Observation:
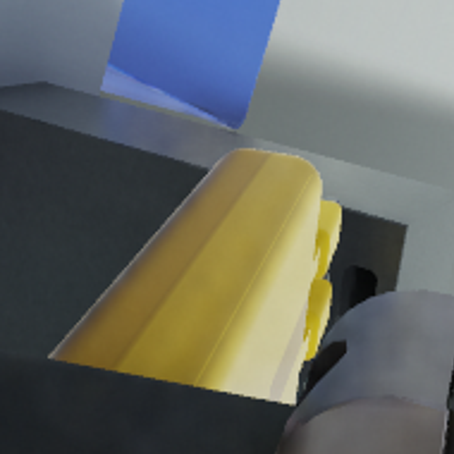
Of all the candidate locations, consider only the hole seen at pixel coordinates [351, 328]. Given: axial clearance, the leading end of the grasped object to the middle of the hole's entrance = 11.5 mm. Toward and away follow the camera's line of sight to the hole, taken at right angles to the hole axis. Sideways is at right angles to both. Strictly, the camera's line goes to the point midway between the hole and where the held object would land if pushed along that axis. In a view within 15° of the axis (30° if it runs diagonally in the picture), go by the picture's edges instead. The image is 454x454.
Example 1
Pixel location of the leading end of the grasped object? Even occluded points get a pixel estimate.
[326, 249]
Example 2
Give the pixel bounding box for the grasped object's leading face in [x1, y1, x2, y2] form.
[314, 195, 339, 302]
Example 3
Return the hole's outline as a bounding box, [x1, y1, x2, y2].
[324, 262, 379, 394]
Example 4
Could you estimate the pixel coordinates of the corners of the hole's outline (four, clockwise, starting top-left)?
[345, 262], [379, 272], [357, 394], [324, 382]
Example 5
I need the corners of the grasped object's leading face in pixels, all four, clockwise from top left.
[327, 195], [339, 197], [325, 302], [314, 300]
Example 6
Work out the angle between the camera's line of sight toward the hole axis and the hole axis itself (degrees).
28°
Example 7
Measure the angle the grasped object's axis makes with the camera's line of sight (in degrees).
21°
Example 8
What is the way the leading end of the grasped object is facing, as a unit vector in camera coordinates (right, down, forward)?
[0.17, -0.21, 0.96]
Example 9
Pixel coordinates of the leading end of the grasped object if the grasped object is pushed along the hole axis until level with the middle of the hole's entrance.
[349, 238]
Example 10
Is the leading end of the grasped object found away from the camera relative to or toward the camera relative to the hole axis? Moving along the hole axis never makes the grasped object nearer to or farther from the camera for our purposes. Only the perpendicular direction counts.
toward
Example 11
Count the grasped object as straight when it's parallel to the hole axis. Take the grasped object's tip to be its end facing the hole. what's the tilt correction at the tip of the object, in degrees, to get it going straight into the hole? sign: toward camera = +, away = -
+10°
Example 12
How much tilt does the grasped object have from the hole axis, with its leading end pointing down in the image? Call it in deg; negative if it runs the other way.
-14
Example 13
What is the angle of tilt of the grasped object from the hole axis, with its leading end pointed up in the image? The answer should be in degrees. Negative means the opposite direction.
14
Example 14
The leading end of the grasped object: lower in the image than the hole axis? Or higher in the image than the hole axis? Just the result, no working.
higher
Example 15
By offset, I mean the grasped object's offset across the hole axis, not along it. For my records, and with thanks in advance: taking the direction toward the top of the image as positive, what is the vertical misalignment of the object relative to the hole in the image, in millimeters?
+16.4 mm
